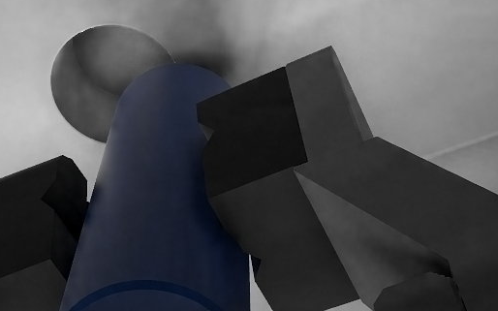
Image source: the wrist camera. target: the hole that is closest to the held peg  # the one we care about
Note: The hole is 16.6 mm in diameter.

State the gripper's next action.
Swing the held peg's back end 5° away from the camera, pivoting on its leading end. Move the held peg 9.2 mm left. Then slide it straight in.

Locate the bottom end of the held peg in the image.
(180, 123)

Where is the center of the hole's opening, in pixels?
(115, 86)

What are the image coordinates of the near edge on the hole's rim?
(131, 28)

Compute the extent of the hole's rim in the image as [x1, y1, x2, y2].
[51, 26, 180, 144]

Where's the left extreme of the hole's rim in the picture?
(52, 67)

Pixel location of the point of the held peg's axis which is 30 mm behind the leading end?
(164, 249)

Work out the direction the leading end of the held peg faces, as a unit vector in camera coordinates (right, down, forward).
[0.06, -0.29, 0.95]

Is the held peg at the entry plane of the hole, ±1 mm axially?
no

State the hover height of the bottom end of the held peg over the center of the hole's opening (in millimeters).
5.5 mm

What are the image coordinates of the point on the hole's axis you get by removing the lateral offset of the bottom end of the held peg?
(108, 105)

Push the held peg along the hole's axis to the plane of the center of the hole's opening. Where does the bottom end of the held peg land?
(184, 103)
